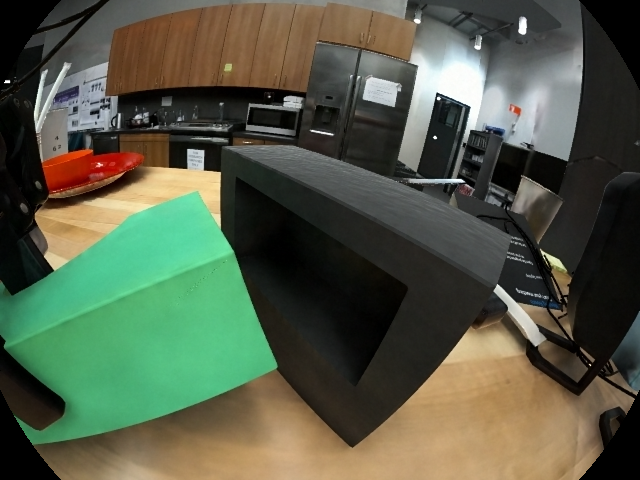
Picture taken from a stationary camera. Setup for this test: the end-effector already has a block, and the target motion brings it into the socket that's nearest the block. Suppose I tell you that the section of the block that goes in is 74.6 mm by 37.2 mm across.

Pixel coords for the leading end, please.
(223, 256)
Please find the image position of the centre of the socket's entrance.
(284, 269)
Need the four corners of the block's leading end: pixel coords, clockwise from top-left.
(198, 189), (234, 250), (279, 368), (220, 259)
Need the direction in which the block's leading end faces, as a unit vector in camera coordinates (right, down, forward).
[0.84, -0.34, 0.43]
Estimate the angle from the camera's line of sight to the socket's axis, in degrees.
60.1 deg
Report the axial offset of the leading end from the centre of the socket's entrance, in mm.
15.0 mm
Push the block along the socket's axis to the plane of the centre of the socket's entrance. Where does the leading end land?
(260, 246)
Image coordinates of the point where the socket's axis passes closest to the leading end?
(243, 283)
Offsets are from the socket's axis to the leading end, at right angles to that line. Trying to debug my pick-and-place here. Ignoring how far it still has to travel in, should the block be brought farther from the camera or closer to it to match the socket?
Closer
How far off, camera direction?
11.8 mm too far from the camera.
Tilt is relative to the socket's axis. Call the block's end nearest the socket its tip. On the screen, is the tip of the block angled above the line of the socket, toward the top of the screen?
Yes
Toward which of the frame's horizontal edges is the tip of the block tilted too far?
Toward the top edge
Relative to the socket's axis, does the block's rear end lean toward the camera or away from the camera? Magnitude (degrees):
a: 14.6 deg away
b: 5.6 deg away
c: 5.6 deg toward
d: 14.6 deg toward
a
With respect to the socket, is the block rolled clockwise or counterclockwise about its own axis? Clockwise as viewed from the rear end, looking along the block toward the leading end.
Counterclockwise
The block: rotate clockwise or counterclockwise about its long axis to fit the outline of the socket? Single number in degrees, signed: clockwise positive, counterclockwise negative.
10.8
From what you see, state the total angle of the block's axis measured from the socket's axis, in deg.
15.3 deg
